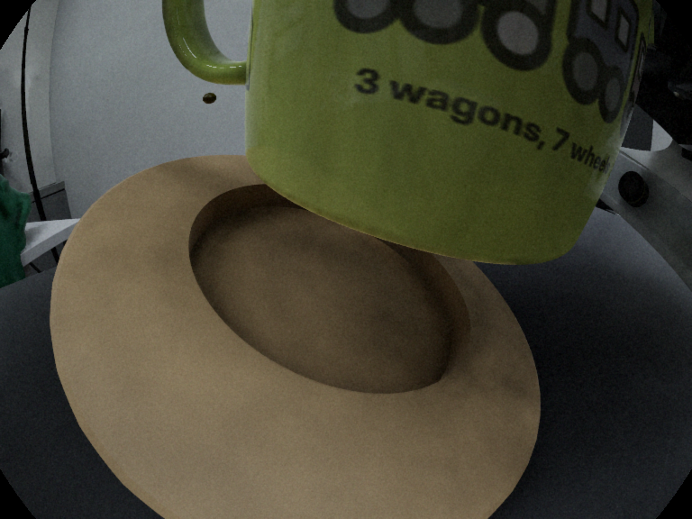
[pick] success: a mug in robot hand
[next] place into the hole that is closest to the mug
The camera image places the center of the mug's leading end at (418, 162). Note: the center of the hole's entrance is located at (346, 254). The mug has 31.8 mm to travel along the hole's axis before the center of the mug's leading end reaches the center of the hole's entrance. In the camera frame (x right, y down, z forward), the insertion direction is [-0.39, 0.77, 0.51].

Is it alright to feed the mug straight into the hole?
No. Tilt the mug's back end 13 deg to the right and 9 deg away from the viewer, pivoting on its leading end. Move the mug 5.9 mm to the left and 3.5 mm toward the viewer. Then guide it straight in.
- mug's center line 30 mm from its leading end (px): (444, 48)
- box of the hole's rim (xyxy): [188, 184, 470, 393]
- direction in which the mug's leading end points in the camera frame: [-0.13, 0.78, 0.62]
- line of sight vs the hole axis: 60 deg
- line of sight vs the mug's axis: 74 deg
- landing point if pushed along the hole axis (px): (367, 258)
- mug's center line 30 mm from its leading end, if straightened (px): (470, 63)
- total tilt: 16 deg
